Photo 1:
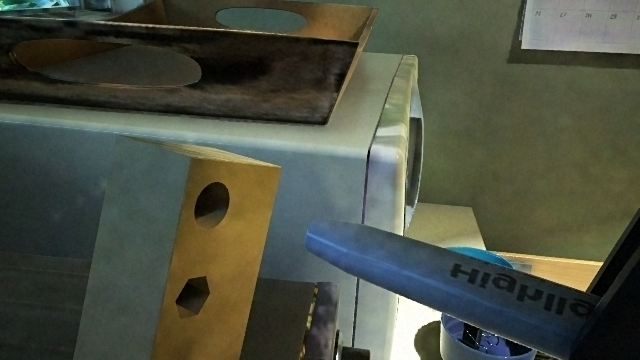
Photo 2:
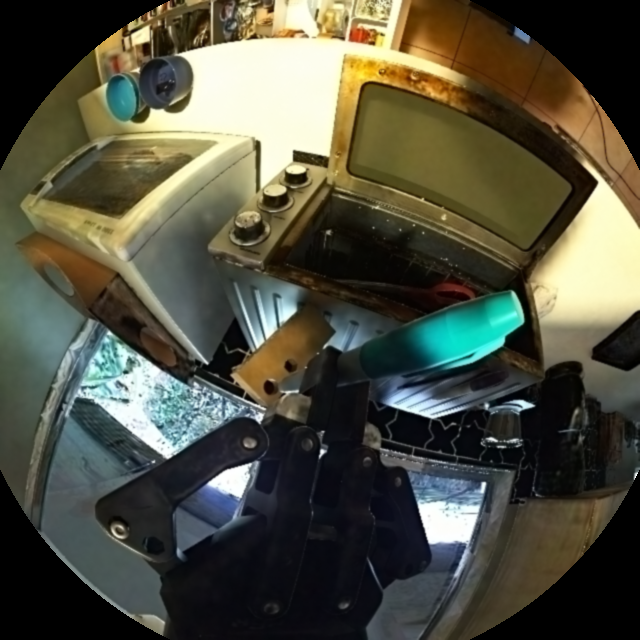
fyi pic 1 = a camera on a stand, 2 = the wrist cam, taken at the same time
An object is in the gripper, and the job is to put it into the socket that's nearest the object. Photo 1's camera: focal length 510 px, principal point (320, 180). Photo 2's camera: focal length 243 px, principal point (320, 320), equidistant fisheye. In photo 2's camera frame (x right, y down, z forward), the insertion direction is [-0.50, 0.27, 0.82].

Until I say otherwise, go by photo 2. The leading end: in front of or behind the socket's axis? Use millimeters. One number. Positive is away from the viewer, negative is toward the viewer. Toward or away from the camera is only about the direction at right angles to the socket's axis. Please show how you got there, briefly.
Photo 2: leading end at (283, 386), socket at (271, 387)
Photo 1: leading end at (313, 234), socket at (212, 205)
Let g be the gap along the axis, d the offset away from photo 2's camera, and s the offset downward in photo 2
s ≈ 0.2 mm
In photo 2 it looks 9.0 mm out along the axis: 0.33 g + 0.94 d = 9.0
In photo 1 it looks 25.8 mm out along the axis: 0.76 g - 0.3 d - 0.58 s = 25.8
Solving: g = 33.3 mm, d = -2.1 mm
Answer: -2.1
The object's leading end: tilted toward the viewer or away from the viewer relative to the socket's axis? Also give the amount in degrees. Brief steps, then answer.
Leading end at (283, 386)
50 mm back along its center line: (315, 377)
If it were straight, that would be at (318, 383)
The difference has a component of 2.0 px toward the viewer
At about 1.61 px/mm, that's 2.0 / 1.61 = 1.2 mm
Its back end leans asin(1.2 / 50) = 1° that way, so its leading end points away from the viewer
Answer: Away, 1 degree
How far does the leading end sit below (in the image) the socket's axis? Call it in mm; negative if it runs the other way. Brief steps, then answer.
Leading end at (283, 386), socket at (271, 387)
Gap along the axis ≈ 33.3 mm
Pushed straight in, it lands at (269, 387)
Its miss has a component of 0.2 px toward the bottom of the picture
Scale that way ≈ 1.17 px/mm
Offset = 0.2 / 1.17 = 0.2 mm
Answer: 0.2
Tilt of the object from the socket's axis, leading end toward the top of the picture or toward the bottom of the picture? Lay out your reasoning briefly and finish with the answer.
Leading end at (283, 386)
50 mm back along its center line: (315, 377)
If it were straight, that would be at (318, 383)
The difference has a component of 5.4 px toward the top of the picture
At about 1.84 px/mm, that's 5.4 / 1.84 = 2.9 mm
Its back end leans asin(2.9 / 50) = 3° that way, so its leading end points toward the bottom of the picture
Answer: Down
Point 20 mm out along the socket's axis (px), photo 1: (268, 225)
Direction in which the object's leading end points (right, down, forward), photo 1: [-0.86, -0.26, 0.45]
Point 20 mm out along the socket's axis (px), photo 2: (279, 386)
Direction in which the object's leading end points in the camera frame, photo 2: [-0.48, 0.33, 0.81]
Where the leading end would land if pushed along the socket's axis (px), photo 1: (216, 200)
